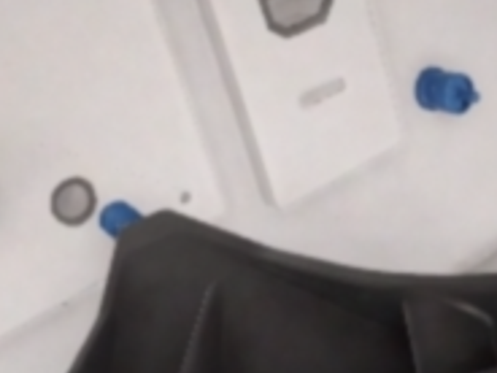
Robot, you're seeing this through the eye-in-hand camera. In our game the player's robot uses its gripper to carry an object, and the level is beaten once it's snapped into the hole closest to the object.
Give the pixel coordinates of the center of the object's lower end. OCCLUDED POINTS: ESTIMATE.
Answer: (115, 216)
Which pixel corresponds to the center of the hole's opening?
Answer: (73, 201)
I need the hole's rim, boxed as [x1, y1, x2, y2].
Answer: [57, 184, 89, 218]
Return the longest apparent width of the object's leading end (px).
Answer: 36
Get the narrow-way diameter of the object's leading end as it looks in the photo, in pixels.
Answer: 30
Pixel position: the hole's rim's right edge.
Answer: (90, 199)
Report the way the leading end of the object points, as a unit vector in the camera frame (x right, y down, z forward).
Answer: [-0.51, -0.42, 0.75]
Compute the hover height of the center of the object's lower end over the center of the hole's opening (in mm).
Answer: 23.7
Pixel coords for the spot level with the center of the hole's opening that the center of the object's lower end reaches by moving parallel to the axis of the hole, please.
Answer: (80, 194)
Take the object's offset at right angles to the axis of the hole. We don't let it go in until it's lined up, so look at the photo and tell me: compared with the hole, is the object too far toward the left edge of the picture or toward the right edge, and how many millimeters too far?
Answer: Toward the right edge, 2.0 mm
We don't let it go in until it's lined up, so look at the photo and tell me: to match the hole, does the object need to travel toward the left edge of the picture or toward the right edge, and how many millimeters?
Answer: Toward the left edge, 2.0 mm
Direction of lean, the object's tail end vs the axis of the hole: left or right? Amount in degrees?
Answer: Hard to tell from this view: probably between 13 degrees left and 23 degrees right. A closer look or another angle would help.
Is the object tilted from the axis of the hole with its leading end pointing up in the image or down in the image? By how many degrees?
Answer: Can't tell exactly from this view: probably between 21 degrees up and 15 degrees down. I'd look again from closer, or from another side.
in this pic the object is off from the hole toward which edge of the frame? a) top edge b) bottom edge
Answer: a
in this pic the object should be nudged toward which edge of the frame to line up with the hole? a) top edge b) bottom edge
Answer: b
